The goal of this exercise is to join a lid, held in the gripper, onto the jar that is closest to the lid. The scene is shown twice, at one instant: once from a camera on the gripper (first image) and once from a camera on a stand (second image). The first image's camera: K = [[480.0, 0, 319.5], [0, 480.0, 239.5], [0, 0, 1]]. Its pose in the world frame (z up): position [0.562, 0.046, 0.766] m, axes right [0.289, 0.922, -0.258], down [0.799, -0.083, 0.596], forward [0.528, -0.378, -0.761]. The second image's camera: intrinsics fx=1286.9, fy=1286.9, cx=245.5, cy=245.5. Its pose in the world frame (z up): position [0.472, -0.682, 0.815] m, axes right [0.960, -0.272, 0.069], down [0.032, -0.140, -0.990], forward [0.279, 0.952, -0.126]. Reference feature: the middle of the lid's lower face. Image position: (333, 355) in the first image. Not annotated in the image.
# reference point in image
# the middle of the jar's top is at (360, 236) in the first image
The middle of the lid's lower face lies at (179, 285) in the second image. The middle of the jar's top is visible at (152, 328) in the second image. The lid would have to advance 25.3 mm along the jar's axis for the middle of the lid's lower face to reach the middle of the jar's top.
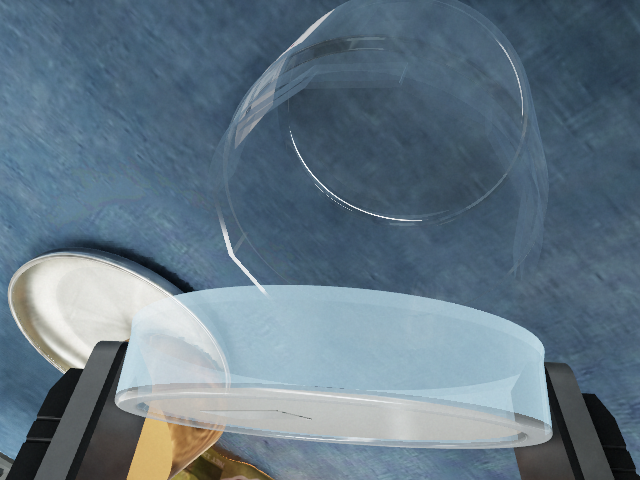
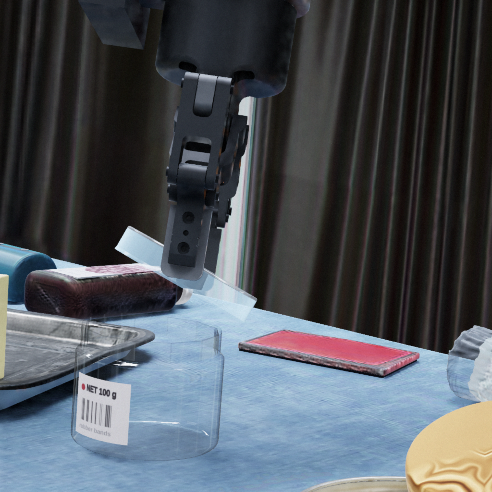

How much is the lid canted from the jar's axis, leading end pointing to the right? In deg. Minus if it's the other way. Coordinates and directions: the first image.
-13.6

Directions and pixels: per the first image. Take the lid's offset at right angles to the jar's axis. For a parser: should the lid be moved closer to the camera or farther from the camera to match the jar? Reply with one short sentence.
It should be moved closer to the camera.

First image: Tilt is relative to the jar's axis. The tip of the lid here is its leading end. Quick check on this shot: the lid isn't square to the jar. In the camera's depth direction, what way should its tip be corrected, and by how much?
Away from the camera, 24.0°

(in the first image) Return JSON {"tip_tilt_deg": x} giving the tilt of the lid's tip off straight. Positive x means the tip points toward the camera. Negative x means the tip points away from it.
{"tip_tilt_deg": 24.0}
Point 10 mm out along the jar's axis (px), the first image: (351, 262)
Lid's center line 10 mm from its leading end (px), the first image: (330, 403)
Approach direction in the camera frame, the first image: [0.26, -0.60, 0.76]
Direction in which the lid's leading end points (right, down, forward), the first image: [0.07, -0.89, 0.44]
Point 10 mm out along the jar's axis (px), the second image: (153, 310)
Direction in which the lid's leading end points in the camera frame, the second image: [-0.50, 0.87, -0.04]
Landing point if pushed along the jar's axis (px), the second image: (177, 330)
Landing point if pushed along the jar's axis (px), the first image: (356, 278)

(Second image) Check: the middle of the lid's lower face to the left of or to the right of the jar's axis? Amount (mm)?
Right, 14 mm
